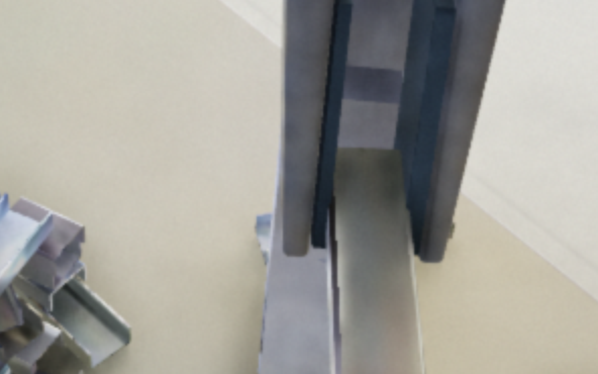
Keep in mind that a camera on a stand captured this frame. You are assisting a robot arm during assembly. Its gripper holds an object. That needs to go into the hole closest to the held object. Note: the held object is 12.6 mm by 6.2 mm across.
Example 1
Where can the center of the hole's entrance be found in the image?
(364,84)
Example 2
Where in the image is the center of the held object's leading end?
(363,162)
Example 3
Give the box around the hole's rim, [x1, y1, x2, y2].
[321, 63, 408, 104]
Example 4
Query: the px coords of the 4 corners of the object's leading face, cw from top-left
(326,146), (404,149), (399,177), (323,174)
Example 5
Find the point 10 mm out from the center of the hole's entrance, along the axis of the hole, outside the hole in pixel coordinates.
(363,123)
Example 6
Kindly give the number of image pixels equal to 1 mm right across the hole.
5.7
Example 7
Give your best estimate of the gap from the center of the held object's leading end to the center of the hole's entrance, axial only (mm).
22.8 mm
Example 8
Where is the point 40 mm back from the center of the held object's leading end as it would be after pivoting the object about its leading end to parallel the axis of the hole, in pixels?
(358,362)
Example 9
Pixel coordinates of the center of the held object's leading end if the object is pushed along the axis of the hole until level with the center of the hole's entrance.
(366,68)
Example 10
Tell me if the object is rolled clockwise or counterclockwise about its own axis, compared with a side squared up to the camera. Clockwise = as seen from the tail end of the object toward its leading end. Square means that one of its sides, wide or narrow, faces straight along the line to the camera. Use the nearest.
Clockwise
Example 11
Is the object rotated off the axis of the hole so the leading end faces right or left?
Left
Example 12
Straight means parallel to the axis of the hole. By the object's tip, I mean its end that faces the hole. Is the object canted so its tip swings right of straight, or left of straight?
Left
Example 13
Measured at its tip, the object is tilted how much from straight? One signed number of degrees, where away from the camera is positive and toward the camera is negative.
+3°
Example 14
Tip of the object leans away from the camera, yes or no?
Yes
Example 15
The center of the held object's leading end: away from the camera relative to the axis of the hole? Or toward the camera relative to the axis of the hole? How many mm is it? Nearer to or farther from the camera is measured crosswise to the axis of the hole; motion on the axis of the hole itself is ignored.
Toward, 3.8 mm
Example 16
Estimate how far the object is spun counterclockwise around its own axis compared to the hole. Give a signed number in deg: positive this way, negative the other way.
1
